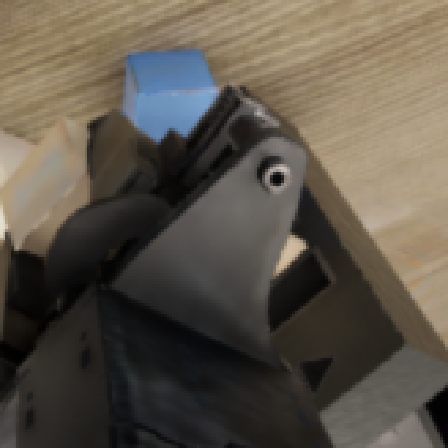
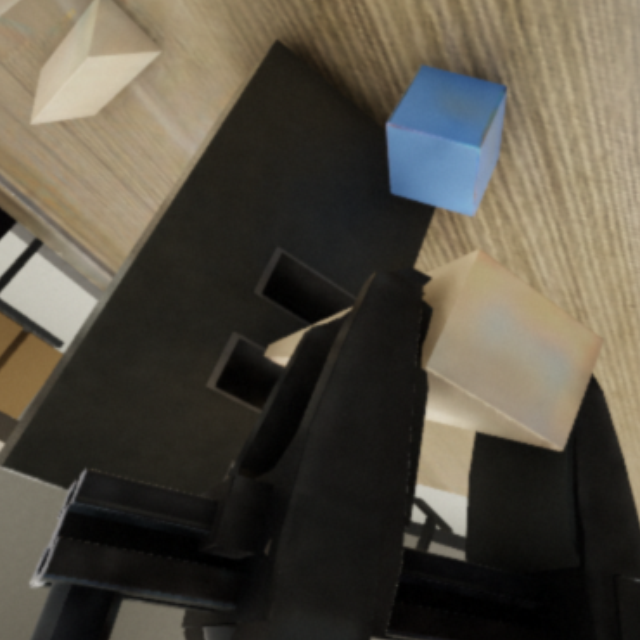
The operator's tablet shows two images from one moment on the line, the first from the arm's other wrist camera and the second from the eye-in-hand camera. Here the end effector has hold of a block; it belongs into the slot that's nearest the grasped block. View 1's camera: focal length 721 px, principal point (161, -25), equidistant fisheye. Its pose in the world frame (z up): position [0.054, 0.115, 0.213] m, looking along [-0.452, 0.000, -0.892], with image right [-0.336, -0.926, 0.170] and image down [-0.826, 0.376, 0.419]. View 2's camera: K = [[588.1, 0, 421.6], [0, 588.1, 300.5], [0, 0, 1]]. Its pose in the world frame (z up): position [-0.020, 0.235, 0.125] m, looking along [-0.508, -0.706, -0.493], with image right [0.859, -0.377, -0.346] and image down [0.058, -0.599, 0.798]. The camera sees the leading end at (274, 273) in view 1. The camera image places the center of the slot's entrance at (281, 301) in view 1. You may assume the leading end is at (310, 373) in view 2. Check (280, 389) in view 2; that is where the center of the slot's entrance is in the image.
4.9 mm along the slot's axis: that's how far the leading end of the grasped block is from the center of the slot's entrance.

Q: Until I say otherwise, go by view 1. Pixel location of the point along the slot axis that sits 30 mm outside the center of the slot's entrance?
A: (218, 268)

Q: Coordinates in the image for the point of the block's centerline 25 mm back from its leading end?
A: (222, 256)

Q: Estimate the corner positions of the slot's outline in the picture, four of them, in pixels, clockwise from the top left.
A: (235, 317), (312, 251), (331, 283), (249, 350)

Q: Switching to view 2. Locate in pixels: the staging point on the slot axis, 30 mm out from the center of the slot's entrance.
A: (334, 378)

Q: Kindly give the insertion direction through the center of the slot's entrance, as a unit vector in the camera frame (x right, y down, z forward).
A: [-0.62, 0.20, 0.76]

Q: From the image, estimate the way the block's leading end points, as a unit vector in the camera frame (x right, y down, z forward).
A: [-0.52, 0.13, 0.85]

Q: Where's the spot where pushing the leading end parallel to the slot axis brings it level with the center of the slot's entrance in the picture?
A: (302, 375)

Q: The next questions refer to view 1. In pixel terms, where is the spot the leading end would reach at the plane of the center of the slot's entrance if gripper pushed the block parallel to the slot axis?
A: (284, 279)

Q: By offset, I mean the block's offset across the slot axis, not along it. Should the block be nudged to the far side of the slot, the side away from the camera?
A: No

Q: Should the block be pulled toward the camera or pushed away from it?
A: pulled

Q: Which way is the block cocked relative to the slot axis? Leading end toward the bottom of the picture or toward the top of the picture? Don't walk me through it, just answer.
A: Up

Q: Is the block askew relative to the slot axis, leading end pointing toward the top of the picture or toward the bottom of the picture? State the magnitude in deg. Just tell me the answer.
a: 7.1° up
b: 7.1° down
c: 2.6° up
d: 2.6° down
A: a

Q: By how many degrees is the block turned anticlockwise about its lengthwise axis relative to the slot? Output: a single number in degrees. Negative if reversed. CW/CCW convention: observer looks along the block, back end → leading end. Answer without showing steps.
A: -0.4

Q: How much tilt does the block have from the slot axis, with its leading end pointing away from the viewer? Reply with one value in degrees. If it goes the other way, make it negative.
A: 4.7
